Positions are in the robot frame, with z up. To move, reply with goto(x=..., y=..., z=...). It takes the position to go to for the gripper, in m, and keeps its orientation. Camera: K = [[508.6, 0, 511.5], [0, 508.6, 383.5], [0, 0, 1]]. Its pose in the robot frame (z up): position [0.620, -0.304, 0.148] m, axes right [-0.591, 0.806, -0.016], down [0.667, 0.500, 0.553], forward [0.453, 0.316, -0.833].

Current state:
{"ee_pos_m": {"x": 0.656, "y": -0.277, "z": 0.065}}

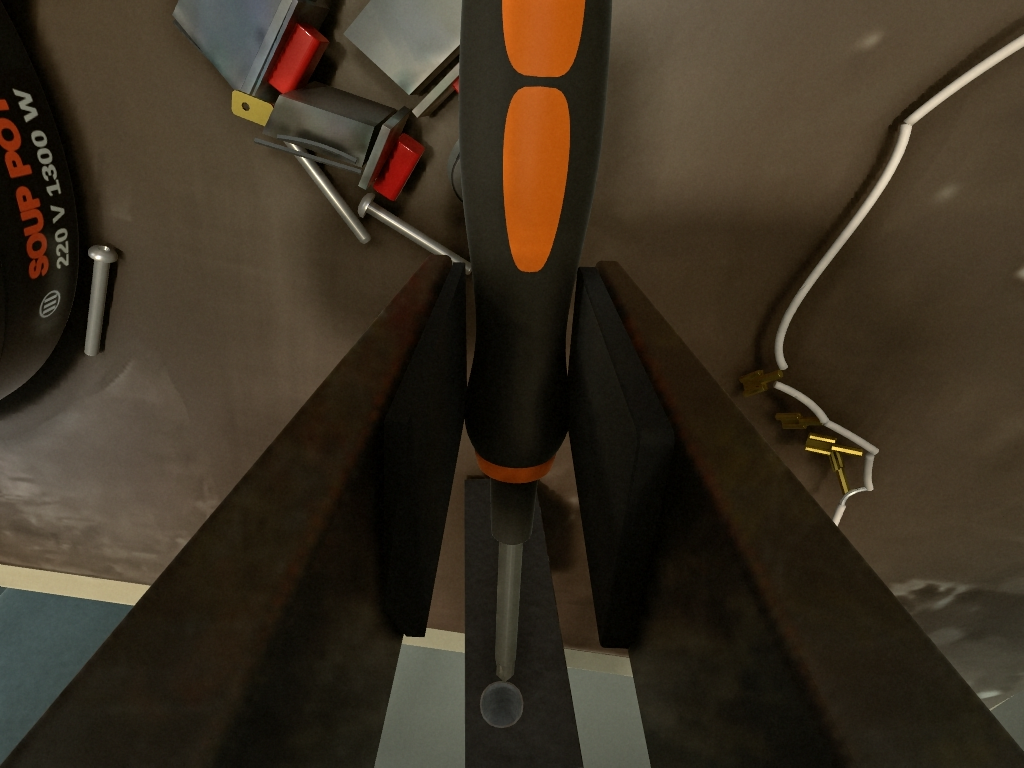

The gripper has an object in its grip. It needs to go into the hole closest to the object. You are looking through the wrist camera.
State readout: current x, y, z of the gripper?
{"x": 0.656, "y": -0.277, "z": 0.065}

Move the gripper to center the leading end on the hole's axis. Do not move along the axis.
goto(x=0.656, y=-0.277, z=0.065)
